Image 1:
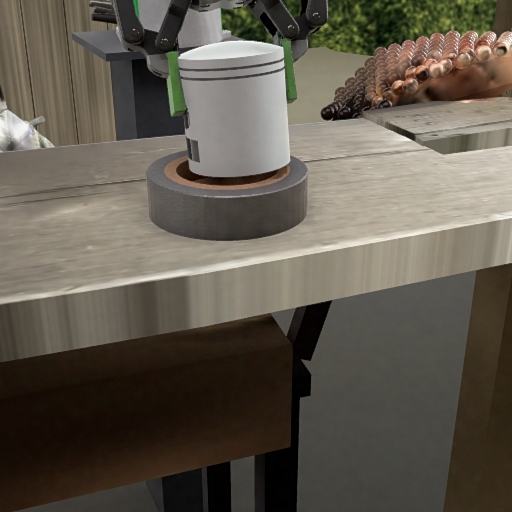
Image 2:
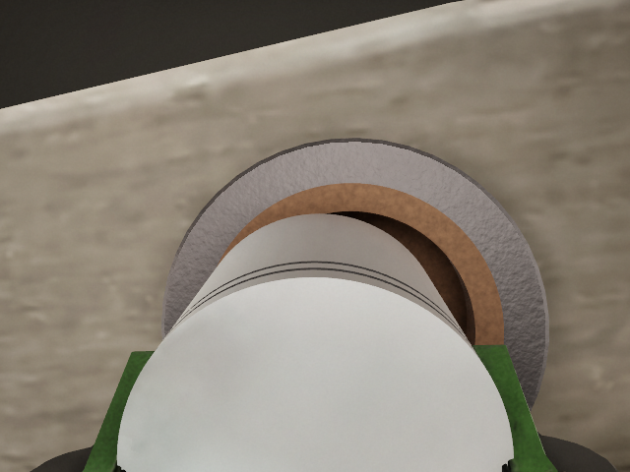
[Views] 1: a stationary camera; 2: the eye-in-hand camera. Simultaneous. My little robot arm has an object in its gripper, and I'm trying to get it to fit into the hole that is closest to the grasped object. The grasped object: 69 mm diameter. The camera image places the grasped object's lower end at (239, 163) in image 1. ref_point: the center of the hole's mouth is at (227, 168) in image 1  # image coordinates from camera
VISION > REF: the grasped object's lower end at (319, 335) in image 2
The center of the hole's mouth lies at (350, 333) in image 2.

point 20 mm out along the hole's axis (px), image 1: (226, 140)
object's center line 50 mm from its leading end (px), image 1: (233, 89)
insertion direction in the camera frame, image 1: [0.00, 0.91, 0.42]
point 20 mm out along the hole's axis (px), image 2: (348, 352)
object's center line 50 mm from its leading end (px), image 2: (316, 411)
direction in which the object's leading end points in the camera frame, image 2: [0.02, -0.18, 0.98]
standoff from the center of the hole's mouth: 3 mm
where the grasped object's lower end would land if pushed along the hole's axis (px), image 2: (320, 332)
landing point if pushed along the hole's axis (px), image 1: (239, 168)
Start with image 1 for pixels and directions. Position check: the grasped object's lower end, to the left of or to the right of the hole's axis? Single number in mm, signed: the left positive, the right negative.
-9
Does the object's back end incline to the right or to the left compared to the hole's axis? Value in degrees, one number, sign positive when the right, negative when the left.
-4.4
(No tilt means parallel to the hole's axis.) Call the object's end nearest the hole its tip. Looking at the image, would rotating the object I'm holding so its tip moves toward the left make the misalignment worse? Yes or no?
No
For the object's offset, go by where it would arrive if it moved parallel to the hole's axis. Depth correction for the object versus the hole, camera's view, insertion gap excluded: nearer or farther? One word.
nearer
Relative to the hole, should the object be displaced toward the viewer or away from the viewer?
Toward the viewer
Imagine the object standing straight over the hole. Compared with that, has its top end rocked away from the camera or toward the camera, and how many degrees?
Away from the camera, 3.6 degrees.
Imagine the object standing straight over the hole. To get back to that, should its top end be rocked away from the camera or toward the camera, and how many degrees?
Toward the camera, 3.6 degrees.
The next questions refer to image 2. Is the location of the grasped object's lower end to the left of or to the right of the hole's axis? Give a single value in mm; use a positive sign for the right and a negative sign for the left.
-9
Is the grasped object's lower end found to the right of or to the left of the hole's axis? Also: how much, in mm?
left, 9 mm
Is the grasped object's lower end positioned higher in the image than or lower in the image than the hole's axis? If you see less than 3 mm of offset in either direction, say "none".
none
